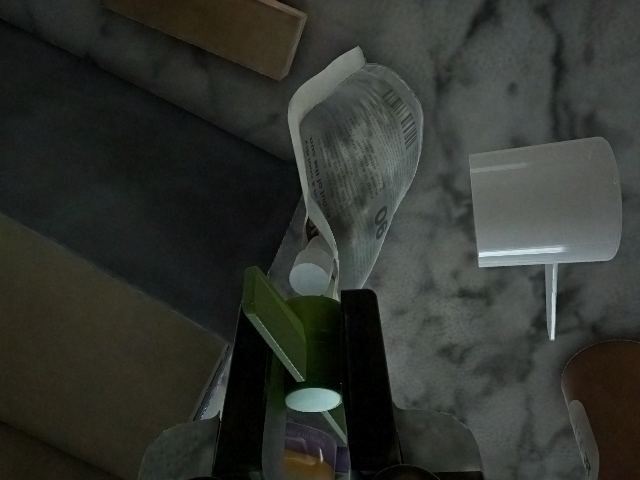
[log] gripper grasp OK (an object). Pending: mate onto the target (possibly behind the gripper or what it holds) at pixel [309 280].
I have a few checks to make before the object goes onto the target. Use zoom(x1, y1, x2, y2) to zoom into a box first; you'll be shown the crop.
zoom(190, 220, 420, 450)
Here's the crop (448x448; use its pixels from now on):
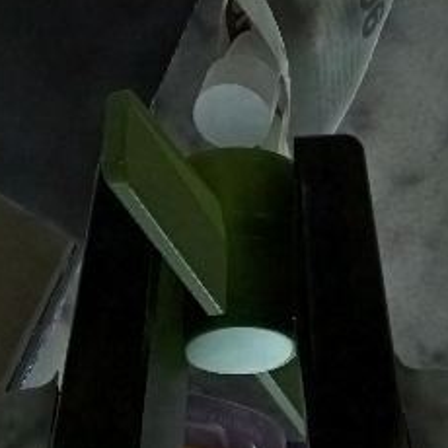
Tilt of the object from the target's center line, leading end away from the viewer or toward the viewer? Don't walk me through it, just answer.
Toward
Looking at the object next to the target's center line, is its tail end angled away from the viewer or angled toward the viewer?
Away
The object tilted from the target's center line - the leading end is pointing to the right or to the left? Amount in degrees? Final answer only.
Left, 16 deg
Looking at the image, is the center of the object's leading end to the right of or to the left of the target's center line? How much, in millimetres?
Right, 2.6 mm
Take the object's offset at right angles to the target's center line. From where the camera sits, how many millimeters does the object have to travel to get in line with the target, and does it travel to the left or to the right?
2.6 mm, to the left
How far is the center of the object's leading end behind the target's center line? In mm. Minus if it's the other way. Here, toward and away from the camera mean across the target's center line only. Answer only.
-1.1
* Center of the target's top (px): (232, 118)
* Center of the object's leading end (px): (235, 179)
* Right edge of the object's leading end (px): (309, 186)
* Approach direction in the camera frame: [0.17, -0.48, 0.86]
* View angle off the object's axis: 57 deg
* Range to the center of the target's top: 13.3 cm
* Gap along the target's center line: 12.9 mm
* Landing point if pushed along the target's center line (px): (254, 117)
